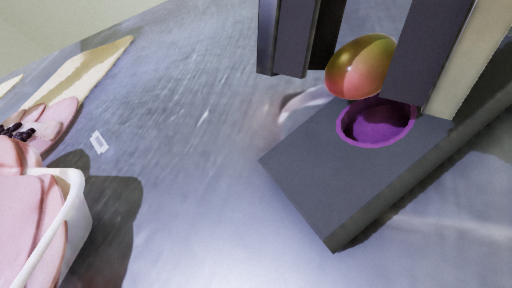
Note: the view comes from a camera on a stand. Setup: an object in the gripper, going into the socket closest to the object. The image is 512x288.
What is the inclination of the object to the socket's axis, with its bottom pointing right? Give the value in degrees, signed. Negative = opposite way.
1
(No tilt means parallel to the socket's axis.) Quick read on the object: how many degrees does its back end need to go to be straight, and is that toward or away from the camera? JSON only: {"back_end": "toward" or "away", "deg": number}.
{"back_end": "away", "deg": 4}
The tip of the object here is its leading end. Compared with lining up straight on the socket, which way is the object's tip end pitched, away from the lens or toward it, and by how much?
Away from the lens, 4°
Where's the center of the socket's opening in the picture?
(374, 116)
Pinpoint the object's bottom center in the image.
(362, 74)
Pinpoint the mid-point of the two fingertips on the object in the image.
(351, 72)
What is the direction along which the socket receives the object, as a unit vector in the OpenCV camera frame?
[0.42, 0.55, 0.72]
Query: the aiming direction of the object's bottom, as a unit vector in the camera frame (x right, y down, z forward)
[0.44, 0.50, 0.74]
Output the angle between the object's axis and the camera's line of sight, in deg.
46°
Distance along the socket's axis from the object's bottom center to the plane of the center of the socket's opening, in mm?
18.0 mm
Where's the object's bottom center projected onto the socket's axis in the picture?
(371, 74)
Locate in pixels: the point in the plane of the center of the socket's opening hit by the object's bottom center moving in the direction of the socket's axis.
(367, 116)
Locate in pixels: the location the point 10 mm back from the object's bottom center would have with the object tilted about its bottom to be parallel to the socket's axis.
(358, 42)
